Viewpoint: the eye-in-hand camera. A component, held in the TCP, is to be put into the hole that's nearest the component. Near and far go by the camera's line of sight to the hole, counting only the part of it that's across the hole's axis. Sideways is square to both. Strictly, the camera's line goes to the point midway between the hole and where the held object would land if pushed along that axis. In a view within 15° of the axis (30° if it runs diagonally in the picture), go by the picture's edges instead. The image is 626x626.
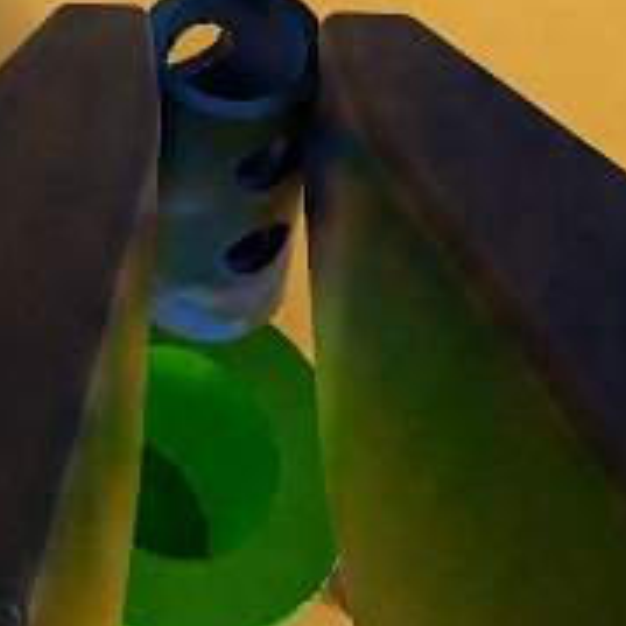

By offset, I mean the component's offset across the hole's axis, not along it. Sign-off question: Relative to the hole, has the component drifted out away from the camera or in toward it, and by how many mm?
Out away from the camera, 7.7 mm
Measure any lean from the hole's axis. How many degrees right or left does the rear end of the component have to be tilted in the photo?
16° right.
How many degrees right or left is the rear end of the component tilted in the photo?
16° left.
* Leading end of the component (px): (205, 273)
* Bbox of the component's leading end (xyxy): [122, 206, 288, 345]
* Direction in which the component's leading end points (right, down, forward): [-0.01, 0.70, 0.72]
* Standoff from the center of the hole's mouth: 2.5 mm
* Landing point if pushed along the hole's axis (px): (190, 295)
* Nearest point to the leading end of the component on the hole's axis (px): (189, 430)
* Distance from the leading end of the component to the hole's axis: 8.6 mm
